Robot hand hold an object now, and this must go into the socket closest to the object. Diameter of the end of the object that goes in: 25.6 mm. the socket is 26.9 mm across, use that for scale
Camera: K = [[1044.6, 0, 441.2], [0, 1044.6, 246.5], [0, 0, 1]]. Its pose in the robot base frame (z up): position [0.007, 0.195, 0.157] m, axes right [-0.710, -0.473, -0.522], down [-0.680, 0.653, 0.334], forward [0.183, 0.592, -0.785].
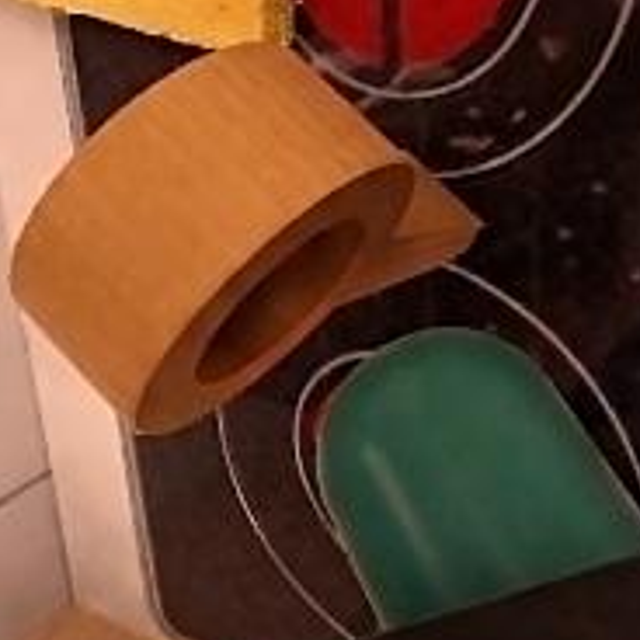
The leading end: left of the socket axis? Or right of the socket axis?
right

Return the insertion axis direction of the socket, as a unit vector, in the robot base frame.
[1.00, 0.00, 0.00]

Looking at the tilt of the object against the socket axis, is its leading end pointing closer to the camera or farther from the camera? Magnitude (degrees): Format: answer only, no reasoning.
farther, 13°

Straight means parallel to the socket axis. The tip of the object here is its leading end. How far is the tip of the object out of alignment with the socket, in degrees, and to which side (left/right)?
13 degrees, right

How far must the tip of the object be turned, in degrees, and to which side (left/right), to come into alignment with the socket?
13 degrees, left

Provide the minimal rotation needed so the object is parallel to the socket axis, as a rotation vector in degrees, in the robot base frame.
[0, -18, 0]

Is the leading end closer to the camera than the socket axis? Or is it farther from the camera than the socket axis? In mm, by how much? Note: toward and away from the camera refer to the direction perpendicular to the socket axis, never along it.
closer, 13 mm

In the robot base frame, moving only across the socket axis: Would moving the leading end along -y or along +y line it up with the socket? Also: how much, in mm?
+y, 11 mm
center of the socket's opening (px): (284, 301)
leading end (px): (386, 358)
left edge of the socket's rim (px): (200, 384)
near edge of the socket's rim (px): (260, 280)
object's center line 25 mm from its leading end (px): (517, 571)
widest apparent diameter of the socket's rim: 233 px
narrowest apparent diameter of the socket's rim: 58 px
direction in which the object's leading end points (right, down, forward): [-0.51, -0.75, 0.42]
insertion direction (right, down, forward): [-0.71, -0.68, 0.18]
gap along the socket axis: 15 mm
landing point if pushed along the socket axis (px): (286, 258)
